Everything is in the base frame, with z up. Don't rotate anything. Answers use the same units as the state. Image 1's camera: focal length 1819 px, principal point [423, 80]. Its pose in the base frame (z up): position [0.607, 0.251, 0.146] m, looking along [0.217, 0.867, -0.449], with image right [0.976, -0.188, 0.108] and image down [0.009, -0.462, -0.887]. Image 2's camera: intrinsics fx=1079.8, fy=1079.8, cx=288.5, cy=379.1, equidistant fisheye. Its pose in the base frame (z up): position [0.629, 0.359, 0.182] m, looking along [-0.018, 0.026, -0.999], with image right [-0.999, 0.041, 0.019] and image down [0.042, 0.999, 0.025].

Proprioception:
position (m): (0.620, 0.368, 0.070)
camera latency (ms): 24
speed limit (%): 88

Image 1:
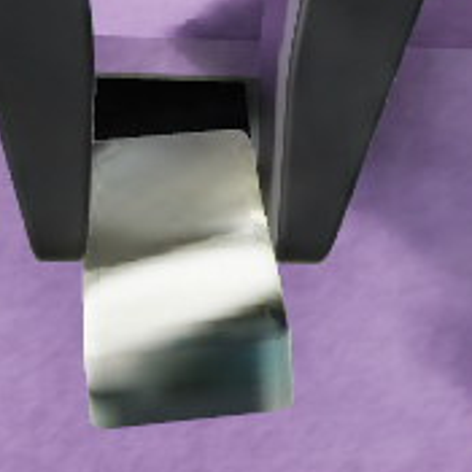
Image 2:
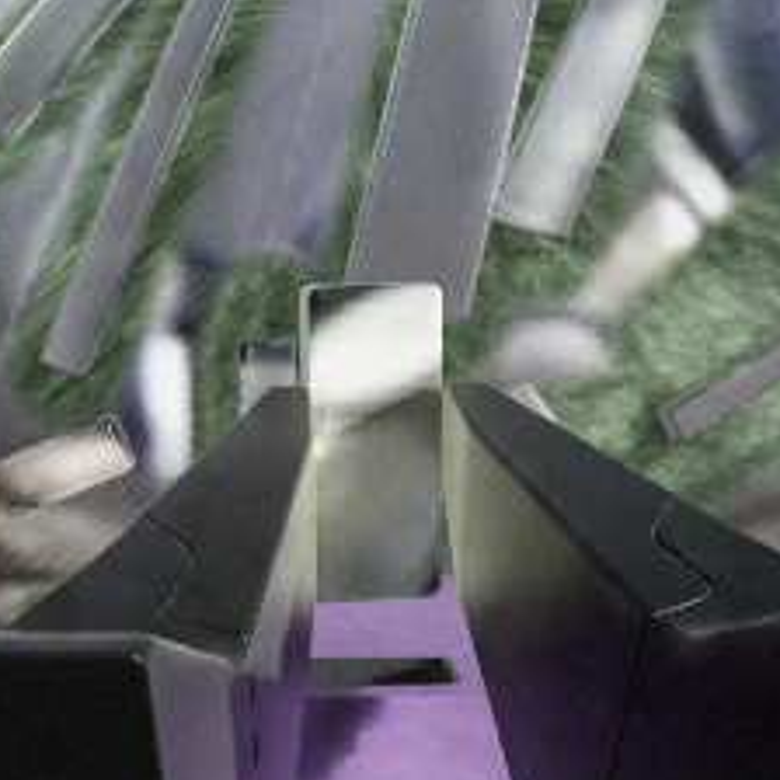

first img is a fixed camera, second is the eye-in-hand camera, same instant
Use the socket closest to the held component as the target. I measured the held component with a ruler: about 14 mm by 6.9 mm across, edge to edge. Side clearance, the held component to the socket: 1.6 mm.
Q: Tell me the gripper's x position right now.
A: 0.620 m
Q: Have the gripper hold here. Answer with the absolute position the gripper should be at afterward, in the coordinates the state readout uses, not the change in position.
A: (0.620, 0.368, 0.070)
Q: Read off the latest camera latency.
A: 24 ms
